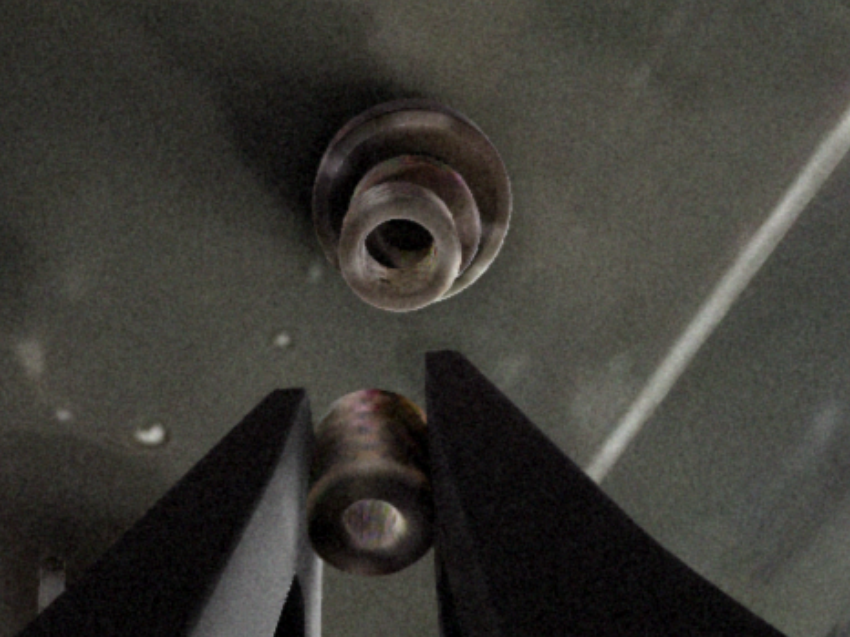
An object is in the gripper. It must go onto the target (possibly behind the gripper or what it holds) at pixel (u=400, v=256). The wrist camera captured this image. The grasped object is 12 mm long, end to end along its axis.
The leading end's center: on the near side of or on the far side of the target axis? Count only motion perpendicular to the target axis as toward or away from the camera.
Far side
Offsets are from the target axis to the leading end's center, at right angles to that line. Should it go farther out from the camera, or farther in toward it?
Farther in toward the camera, 7.4 mm.
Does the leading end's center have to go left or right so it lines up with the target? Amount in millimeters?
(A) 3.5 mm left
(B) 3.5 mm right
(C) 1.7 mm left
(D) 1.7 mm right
B
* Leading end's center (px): (373, 437)
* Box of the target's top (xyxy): [338, 197, 461, 313]
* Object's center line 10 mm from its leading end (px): (372, 507)
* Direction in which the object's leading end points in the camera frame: [-0.03, -0.39, 0.92]
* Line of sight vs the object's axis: 34°
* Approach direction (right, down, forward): [-0.04, -0.37, 0.93]
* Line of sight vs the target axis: 19°
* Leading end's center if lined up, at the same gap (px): (409, 366)
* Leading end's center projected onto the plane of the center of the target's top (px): (375, 310)
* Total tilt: 1°
